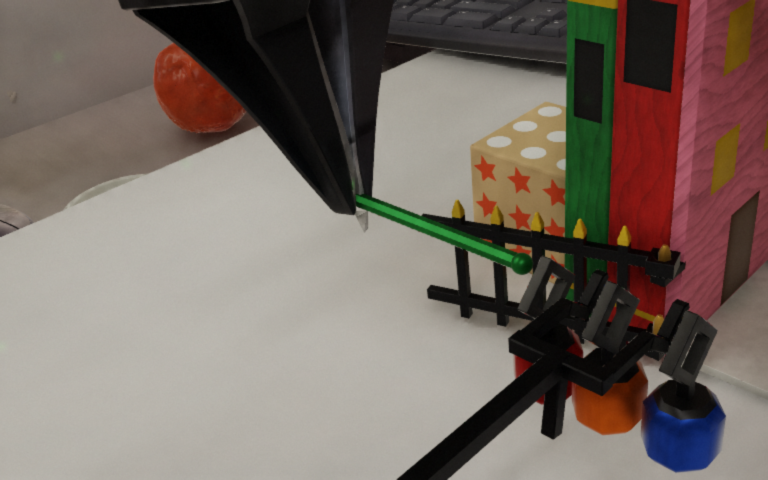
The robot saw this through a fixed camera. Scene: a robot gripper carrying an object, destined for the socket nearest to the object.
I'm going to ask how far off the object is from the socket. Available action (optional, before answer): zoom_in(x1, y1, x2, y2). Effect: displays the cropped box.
zoom_in(370, 70, 680, 380)
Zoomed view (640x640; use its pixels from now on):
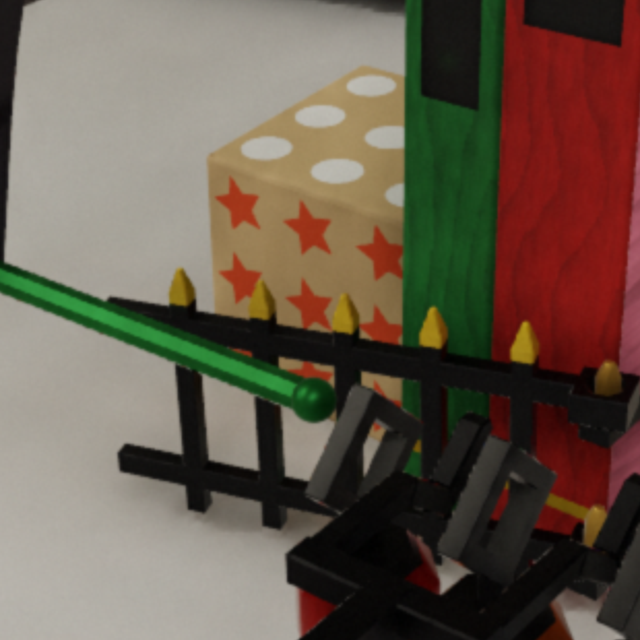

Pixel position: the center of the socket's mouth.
(486, 507)

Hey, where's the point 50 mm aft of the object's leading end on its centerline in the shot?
(27, 287)

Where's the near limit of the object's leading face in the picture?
(321, 403)

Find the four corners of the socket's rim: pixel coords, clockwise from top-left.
(487, 461), (517, 480), (485, 552), (454, 535)

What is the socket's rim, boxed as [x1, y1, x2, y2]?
[454, 461, 517, 552]

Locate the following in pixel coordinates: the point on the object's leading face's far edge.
(342, 411)

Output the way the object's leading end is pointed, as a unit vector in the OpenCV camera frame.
[0.70, 0.30, -0.65]

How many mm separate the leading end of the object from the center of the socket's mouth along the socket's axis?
23 mm

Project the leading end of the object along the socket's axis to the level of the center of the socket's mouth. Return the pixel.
(504, 474)

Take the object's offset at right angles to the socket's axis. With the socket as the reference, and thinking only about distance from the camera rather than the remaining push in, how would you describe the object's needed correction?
Closer to the camera

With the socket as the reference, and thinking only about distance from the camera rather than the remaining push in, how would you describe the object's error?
Further from the camera than the target

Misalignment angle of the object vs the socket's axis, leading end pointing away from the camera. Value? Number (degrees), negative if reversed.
0

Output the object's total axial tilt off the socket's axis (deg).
0°
